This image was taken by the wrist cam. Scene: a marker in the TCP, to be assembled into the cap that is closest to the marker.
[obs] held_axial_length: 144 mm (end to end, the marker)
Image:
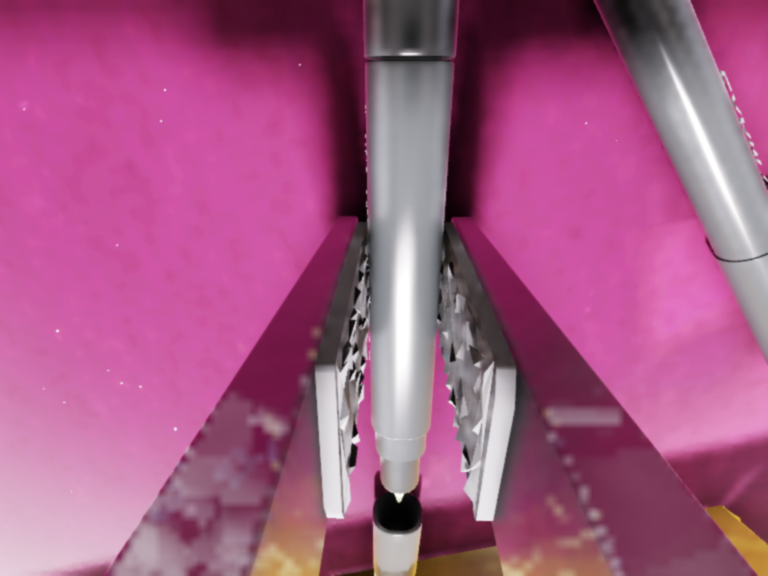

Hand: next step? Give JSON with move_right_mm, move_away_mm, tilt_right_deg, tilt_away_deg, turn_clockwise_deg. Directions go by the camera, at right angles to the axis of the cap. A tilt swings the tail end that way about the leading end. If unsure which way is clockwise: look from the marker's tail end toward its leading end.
{"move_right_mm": -0.2, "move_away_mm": -2.3, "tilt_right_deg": 1, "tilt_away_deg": 1, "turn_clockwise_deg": 0}
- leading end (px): [399, 500]
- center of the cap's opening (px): [397, 510]
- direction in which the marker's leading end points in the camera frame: [0.00, 0.90, 0.44]
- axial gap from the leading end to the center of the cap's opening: 1 mm
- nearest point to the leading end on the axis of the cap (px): [397, 508]
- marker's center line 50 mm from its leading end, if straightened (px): [407, 345]
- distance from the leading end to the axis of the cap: 2 mm
